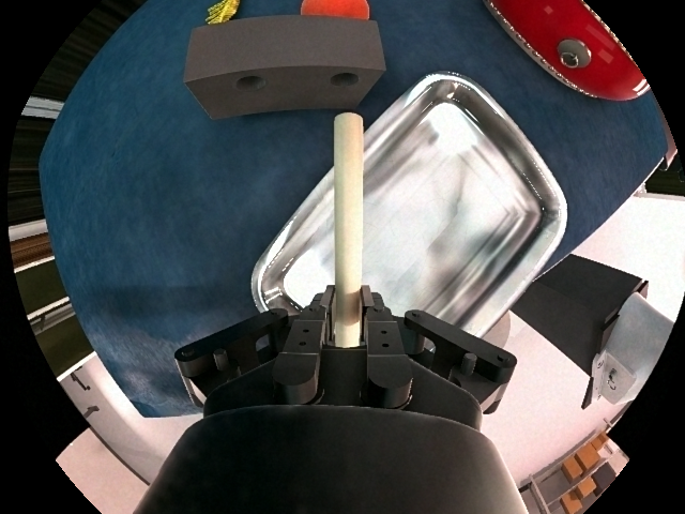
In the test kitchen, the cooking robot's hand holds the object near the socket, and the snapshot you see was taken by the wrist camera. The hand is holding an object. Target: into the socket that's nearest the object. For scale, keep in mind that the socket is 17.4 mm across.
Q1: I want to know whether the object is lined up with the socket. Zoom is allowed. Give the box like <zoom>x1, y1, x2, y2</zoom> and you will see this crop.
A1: <zoom>280, 60, 430, 210</zoom>
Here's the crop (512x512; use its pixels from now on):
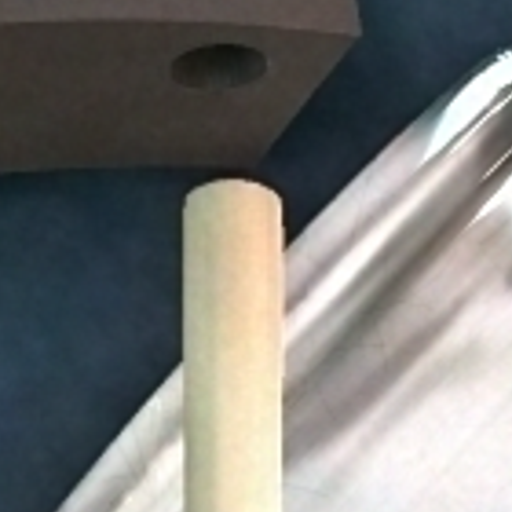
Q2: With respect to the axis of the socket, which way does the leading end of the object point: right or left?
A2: Right
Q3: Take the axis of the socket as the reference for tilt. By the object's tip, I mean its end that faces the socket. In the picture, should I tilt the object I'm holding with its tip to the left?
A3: Yes
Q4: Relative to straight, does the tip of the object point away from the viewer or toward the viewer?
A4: toward
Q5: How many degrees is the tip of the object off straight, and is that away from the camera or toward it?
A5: 4°, toward the camera
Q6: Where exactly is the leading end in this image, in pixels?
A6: [232, 188]
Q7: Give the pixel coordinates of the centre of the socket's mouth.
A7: [218, 68]
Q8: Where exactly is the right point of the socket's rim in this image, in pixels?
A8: [268, 64]
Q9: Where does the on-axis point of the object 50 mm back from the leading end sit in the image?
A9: [232, 473]
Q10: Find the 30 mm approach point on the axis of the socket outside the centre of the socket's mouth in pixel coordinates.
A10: [234, 217]
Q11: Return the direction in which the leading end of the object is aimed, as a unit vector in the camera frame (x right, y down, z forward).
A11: [0.00, -0.96, -0.28]
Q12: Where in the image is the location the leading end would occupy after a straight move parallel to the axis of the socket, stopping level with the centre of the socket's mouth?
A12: [220, 72]
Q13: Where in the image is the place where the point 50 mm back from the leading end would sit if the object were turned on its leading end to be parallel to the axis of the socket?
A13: [258, 472]
